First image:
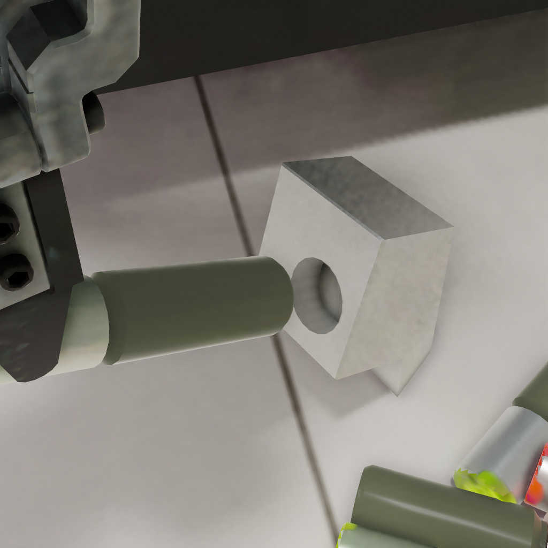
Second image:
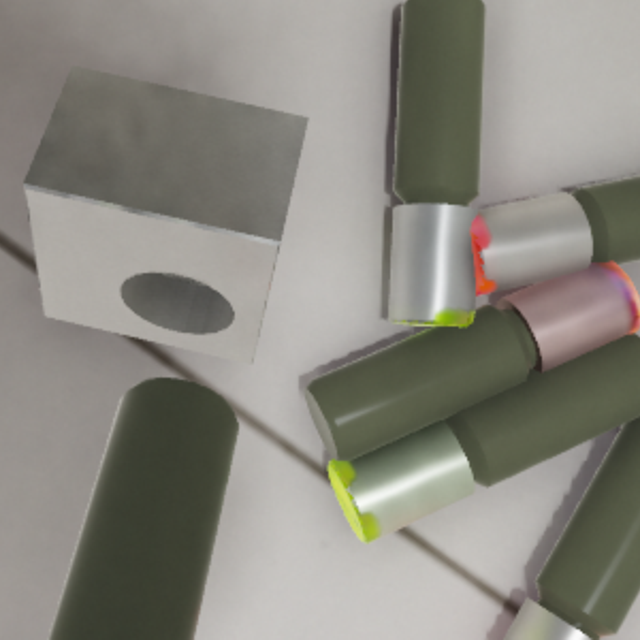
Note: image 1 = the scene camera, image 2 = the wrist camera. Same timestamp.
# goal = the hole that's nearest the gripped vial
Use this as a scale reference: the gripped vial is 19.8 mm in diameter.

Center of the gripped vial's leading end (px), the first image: x=270, y=294
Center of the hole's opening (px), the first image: x=315, y=295
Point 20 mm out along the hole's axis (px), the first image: x=258, y=309
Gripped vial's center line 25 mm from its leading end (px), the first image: x=187, y=306
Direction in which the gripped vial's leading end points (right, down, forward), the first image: [0.75, -0.09, 0.65]
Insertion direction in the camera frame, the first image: [0.78, -0.16, 0.60]
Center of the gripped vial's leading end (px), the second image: x=182, y=406
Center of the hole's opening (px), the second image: x=177, y=304
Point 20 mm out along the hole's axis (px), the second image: x=149, y=403
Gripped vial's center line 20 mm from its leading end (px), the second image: x=152, y=522
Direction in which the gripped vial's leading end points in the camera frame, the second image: [0.19, -0.76, 0.63]
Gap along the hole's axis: 23 mm
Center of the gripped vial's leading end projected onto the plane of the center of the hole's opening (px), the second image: x=213, y=286
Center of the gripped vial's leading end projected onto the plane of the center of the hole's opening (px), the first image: x=338, y=279

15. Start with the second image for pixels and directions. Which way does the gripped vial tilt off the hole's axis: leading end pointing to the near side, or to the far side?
Far side

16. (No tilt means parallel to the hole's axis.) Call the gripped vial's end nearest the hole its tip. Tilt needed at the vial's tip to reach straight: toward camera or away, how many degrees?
Toward, 5°

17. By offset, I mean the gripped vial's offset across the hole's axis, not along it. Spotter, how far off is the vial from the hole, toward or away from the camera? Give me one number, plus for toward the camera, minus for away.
+10 mm

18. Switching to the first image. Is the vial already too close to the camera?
Yes

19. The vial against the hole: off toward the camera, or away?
toward the camera
